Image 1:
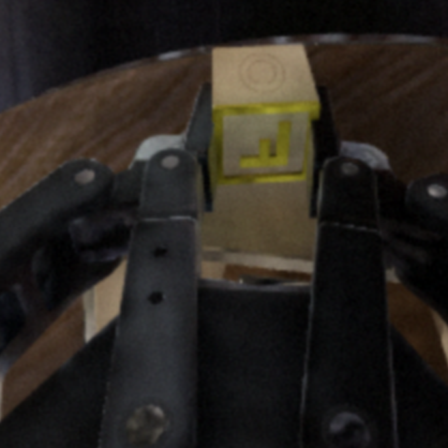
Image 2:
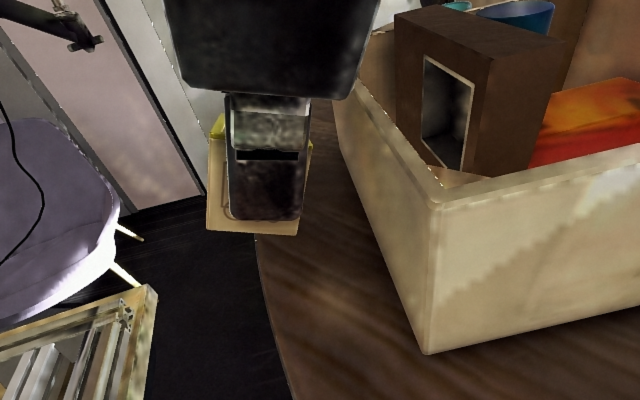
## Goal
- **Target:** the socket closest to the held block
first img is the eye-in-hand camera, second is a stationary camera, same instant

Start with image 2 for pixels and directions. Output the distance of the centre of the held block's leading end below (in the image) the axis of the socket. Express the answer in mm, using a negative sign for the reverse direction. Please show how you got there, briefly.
Leading end at (299, 177), socket at (441, 118)
Gap along the axis ≈ 55.8 mm
Pushed straight in, it lands at (453, 139)
Its miss has a component of 23.5 px toward the bottom of the picture
Scale that way ≈ 2.81 px/mm
Offset = 23.5 / 2.81 = 8.4 mm
Answer: 8.4
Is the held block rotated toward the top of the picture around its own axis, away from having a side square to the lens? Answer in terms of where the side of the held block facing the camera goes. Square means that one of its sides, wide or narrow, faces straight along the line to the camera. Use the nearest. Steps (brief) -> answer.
Across its leading end, its midline runs from (292, 215) to (306, 133)
Square to the camera, that would run from (294, 221) to (304, 132)
So it's rolled about 21° toward the bottom of the picture
Answer: no
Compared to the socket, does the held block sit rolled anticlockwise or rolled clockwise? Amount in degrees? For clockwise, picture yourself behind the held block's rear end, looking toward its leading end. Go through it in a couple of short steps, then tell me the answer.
Across its leading end, its midline runs from (292, 215) to (306, 133)
Matched to the socket, that would run from (292, 210) to (308, 137)
So it's rolled about 12° anticlockwise
Answer: 12° anticlockwise
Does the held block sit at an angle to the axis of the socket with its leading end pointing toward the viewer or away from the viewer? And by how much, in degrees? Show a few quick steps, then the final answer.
If it were straight, the held block would be seen about 92° from end-on
It's seen about 81° from end-on
Its rear end leans 92 - 81 = 11° toward the viewer, so its leading end points away from the viewer
Answer: 11° away
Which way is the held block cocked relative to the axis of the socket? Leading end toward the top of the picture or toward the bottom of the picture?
down
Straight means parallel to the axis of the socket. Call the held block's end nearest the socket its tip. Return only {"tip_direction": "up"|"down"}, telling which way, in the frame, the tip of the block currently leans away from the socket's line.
{"tip_direction": "down"}
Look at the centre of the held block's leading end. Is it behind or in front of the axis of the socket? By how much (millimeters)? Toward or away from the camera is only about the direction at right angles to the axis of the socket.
6.5 mm in front
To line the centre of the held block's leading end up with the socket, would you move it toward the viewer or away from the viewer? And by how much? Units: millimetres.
6.5 mm away
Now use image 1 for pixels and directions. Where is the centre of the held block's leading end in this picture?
(258, 147)
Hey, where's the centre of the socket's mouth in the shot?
(281, 311)
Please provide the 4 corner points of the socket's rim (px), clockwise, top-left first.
(242, 275), (329, 285), (330, 355), (224, 342)
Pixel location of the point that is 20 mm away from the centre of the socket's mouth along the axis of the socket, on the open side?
(284, 257)
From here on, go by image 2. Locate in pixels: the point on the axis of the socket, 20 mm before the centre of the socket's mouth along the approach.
(388, 131)
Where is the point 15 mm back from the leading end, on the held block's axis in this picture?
(255, 172)
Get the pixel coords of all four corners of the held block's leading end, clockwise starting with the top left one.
(301, 123), (313, 146), (296, 237), (289, 198)
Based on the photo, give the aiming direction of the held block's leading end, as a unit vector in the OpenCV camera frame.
[0.97, 0.09, 0.24]
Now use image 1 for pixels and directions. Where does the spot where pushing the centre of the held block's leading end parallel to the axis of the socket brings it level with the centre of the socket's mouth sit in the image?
(253, 301)
